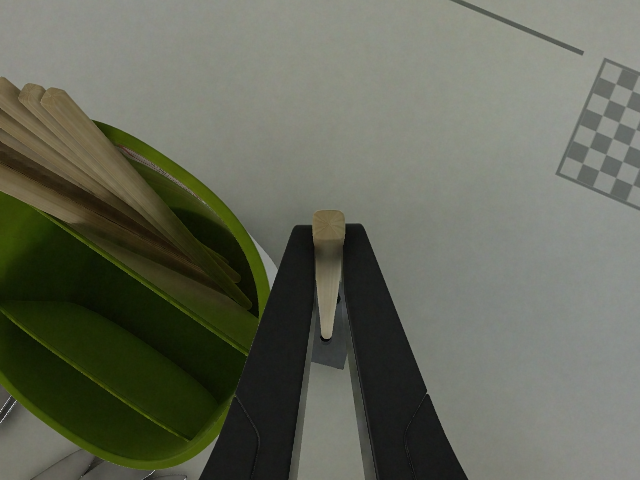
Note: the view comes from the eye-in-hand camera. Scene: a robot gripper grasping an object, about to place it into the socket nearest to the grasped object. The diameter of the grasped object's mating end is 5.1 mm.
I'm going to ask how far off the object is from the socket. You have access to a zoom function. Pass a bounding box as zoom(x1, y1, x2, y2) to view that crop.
zoom(280, 300, 380, 400)
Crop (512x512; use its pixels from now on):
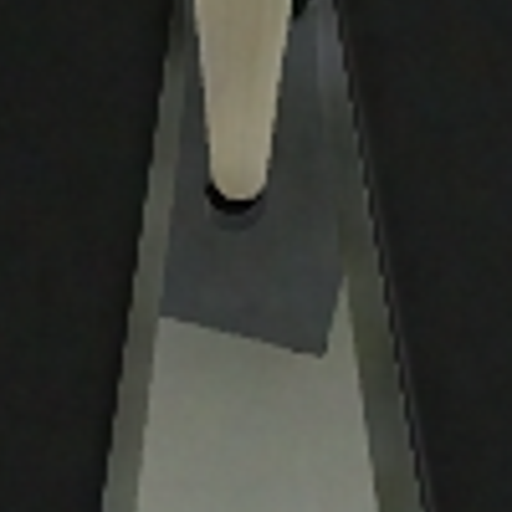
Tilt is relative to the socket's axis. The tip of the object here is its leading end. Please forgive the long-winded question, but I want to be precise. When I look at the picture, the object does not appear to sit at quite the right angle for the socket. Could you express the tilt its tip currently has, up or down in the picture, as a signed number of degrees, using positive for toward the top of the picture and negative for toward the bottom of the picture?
-8°
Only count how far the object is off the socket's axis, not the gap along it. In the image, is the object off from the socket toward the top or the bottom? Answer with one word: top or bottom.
top
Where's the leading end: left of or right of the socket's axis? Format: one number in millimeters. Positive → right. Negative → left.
0.4
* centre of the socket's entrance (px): (234, 200)
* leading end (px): (239, 173)
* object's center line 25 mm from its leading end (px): (239, 145)
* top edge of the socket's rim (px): (234, 168)
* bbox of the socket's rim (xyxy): [203, 169, 265, 232]
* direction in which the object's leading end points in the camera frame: [0.01, 0.24, 0.97]
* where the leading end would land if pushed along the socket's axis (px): (238, 170)
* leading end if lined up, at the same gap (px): (234, 203)
